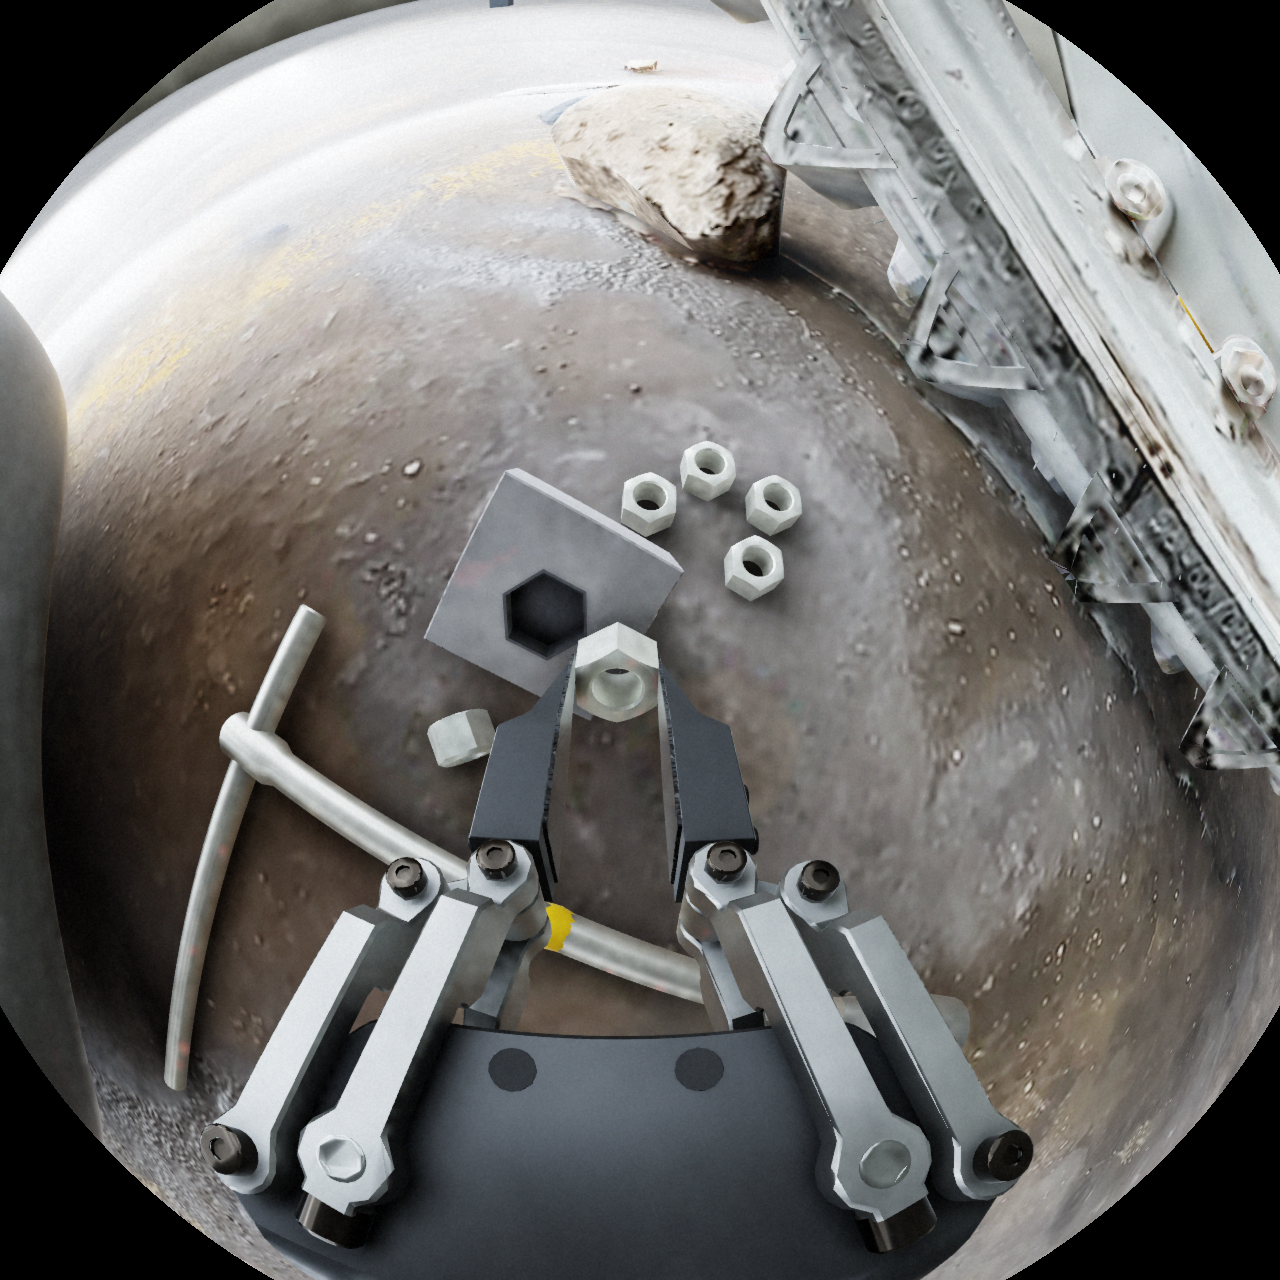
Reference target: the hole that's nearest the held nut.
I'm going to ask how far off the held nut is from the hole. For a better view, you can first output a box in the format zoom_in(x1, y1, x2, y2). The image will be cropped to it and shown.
zoom_in(440, 450, 780, 790)
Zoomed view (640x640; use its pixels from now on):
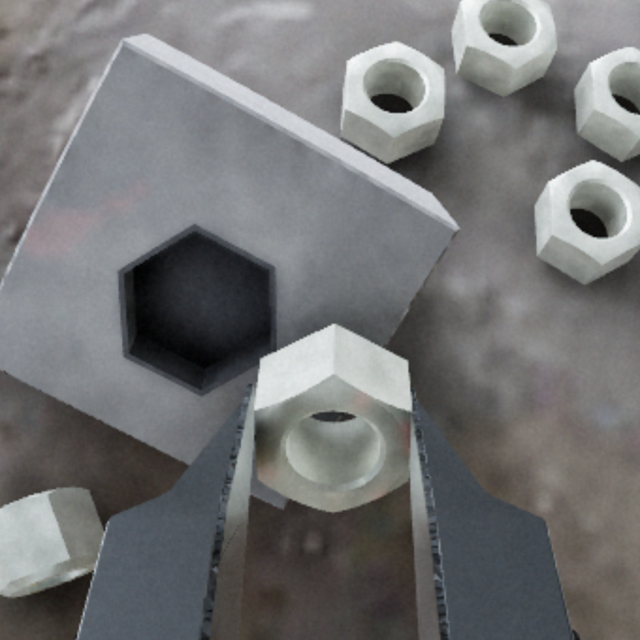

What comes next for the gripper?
Tilt the held nut's back end 3 deg to the right and 13 deg nearer to the camera, pivoting on its leading end. Shift the held nut 19.1 mm to the left and 8.5 mm nearer to the camera. Then push it straight in.

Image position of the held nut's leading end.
(333, 388)

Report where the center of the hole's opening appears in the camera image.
(197, 312)

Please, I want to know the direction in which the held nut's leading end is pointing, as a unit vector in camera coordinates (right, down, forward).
[-0.03, -0.55, 0.83]

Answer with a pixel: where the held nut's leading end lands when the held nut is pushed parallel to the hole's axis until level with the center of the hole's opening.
(331, 372)

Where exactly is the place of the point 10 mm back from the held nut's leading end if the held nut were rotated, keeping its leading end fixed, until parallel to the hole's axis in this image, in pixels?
(338, 418)
